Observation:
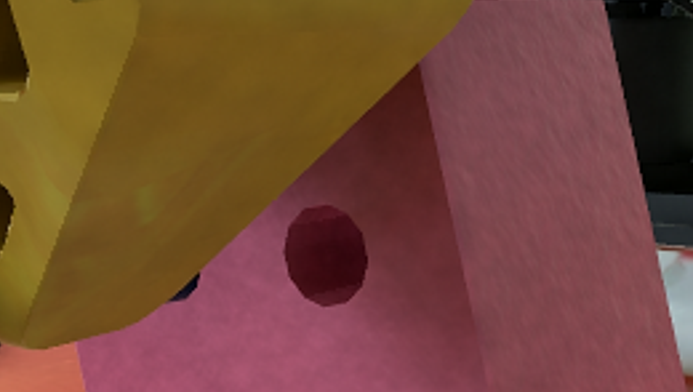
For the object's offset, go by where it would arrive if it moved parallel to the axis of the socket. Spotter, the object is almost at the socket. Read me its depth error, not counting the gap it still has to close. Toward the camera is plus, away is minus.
+2.6 mm
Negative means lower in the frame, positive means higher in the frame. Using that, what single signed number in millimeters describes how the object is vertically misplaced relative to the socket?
+2.2 mm
